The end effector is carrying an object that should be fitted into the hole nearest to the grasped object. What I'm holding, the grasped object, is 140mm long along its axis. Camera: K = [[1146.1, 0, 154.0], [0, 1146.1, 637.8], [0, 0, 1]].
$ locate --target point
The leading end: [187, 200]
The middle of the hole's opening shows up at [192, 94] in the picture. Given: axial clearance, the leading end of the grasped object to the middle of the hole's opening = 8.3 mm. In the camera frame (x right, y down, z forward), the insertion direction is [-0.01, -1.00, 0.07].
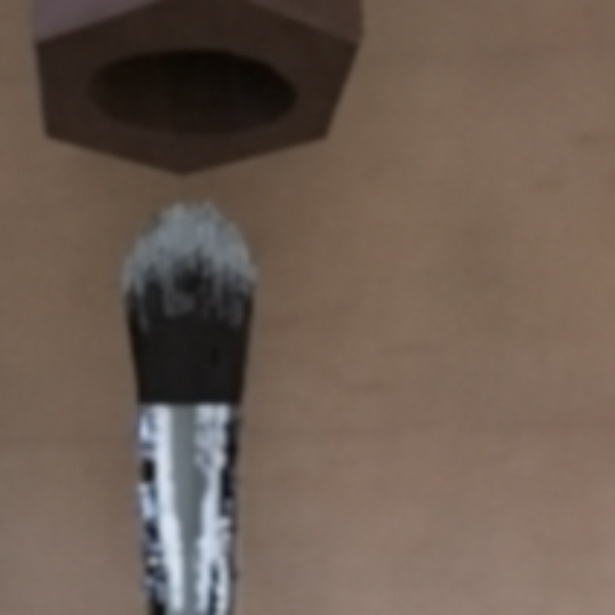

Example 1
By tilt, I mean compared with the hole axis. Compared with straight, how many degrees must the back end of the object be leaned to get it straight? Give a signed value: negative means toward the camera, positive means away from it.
-17°
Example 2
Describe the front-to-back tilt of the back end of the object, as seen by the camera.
Leaning away from the camera
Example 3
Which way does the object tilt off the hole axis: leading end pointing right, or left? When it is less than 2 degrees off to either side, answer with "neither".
neither
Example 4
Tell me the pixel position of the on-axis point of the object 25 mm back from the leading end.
[188, 528]
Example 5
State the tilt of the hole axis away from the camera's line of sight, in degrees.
61 degrees
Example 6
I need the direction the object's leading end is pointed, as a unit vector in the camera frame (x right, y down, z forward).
[-0.01, -0.97, -0.23]
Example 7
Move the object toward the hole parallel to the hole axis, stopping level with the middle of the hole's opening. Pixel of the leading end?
[185, 94]
